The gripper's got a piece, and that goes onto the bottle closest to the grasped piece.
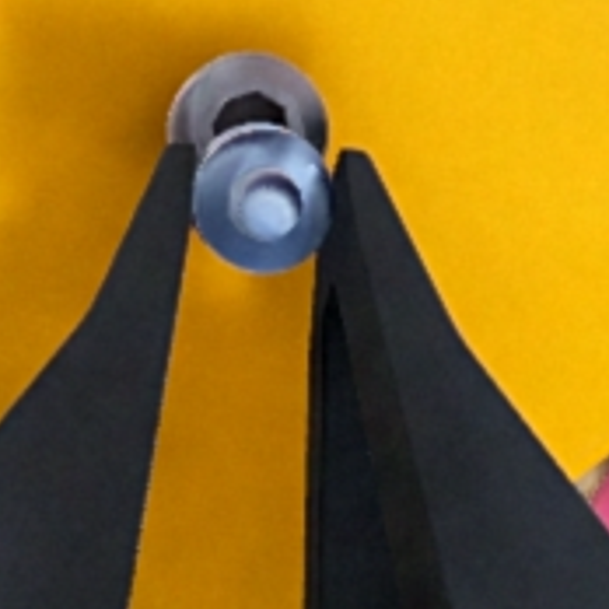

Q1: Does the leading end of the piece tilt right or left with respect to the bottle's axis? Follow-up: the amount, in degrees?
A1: left, 2°
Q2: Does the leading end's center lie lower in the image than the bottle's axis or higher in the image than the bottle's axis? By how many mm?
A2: lower, 7.6 mm
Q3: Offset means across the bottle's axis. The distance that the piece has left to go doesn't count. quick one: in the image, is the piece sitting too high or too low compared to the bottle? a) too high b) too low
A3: b
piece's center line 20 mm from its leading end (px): x=271, y=206
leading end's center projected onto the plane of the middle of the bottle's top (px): x=259, y=195
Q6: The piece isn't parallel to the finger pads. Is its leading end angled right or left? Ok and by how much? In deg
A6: right, 1°
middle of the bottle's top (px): x=251, y=131
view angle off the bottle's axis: 1°
